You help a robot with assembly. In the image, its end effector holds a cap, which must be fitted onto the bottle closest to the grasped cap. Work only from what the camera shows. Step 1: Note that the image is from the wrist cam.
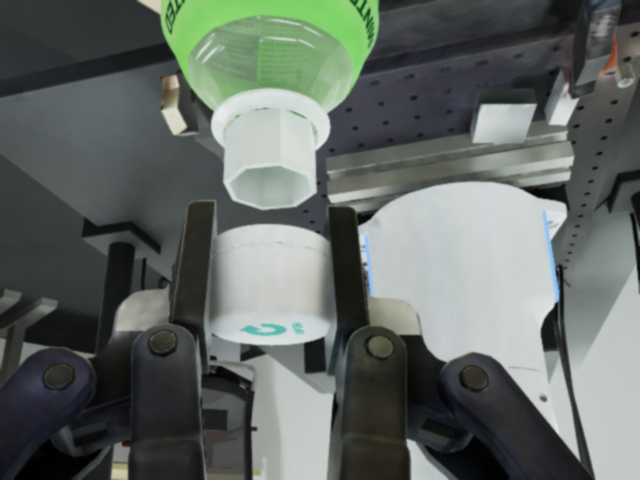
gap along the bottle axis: 18.8 mm
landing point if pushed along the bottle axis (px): x=271, y=182
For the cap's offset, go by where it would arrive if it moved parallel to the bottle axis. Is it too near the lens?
Yes
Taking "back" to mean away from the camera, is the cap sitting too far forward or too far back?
too far forward
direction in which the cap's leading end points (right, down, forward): [-0.02, -0.91, 0.41]
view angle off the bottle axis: 60 deg
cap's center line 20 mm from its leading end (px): x=270, y=327
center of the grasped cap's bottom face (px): x=271, y=248
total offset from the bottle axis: 2.4 mm
